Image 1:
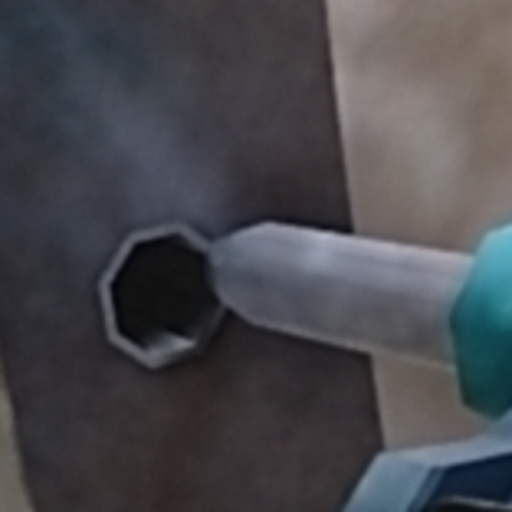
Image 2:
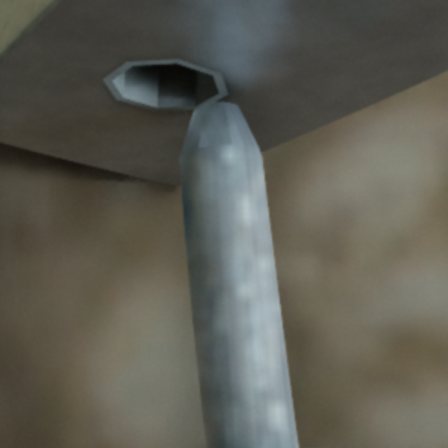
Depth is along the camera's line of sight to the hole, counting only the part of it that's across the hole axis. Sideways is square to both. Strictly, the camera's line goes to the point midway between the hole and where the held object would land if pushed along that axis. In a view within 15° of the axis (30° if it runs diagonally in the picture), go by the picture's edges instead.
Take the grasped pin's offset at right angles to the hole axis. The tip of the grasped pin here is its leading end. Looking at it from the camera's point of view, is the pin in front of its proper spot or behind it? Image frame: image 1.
behind
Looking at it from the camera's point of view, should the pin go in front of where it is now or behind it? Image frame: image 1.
front
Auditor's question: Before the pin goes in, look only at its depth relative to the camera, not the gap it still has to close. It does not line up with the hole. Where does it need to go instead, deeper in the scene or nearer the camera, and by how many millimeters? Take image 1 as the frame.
Nearer the camera, 4 mm
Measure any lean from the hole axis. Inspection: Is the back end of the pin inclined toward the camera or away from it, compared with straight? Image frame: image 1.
The back end is inclined 3° away from the camera.
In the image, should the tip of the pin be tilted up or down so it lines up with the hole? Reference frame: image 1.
up
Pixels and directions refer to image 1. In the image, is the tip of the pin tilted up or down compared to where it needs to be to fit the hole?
down
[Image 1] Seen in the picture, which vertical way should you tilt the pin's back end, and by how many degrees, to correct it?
Down, 4°
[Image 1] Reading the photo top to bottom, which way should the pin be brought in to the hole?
Toward the bottom
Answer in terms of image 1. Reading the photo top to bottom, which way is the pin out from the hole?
Toward the top
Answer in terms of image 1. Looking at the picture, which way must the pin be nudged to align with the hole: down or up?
Down
